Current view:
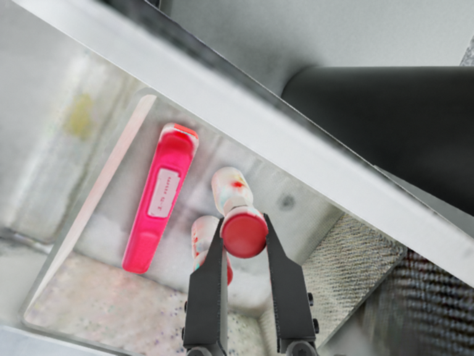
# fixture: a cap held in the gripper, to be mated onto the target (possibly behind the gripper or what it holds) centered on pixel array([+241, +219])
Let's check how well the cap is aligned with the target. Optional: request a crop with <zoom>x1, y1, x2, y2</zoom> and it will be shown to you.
<zoom>200, 180, 300, 280</zoom>
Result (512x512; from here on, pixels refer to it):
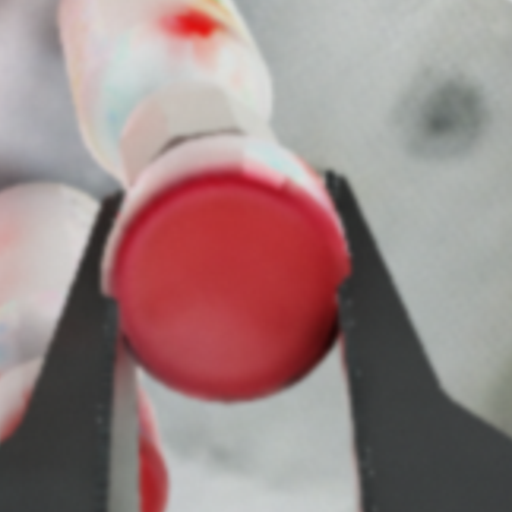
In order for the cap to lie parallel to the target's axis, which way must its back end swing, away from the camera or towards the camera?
Away
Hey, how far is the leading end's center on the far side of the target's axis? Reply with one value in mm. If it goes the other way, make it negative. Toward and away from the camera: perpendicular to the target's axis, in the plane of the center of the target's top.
0.3
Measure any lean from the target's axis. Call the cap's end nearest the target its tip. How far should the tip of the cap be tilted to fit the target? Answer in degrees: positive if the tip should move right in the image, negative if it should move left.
-7°
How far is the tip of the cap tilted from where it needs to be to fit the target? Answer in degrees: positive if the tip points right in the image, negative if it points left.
+7°
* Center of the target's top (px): (212, 203)
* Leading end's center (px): (229, 245)
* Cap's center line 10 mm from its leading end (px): (226, 277)
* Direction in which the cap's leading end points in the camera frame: [0.05, -0.12, 0.99]
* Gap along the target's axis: 8.1 mm
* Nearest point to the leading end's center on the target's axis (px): (226, 243)
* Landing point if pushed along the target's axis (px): (215, 204)
